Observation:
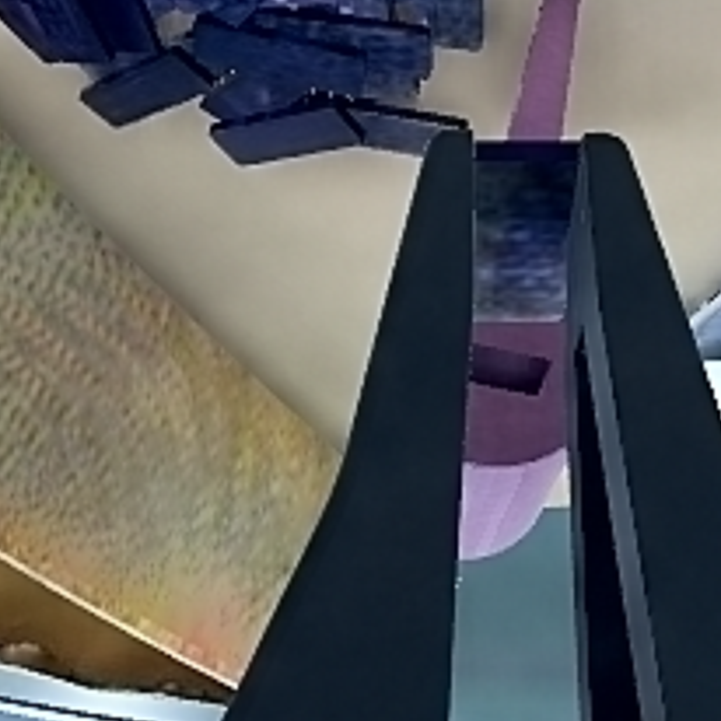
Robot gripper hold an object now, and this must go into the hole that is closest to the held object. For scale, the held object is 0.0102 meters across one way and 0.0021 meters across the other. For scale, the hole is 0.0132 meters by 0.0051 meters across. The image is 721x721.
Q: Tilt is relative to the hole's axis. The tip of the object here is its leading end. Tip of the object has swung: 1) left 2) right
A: 2
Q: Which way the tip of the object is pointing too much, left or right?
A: It points too much to the right.
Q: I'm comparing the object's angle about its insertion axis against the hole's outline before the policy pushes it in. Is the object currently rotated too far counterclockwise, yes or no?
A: Yes.
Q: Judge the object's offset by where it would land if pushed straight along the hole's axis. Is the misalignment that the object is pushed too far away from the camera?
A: No
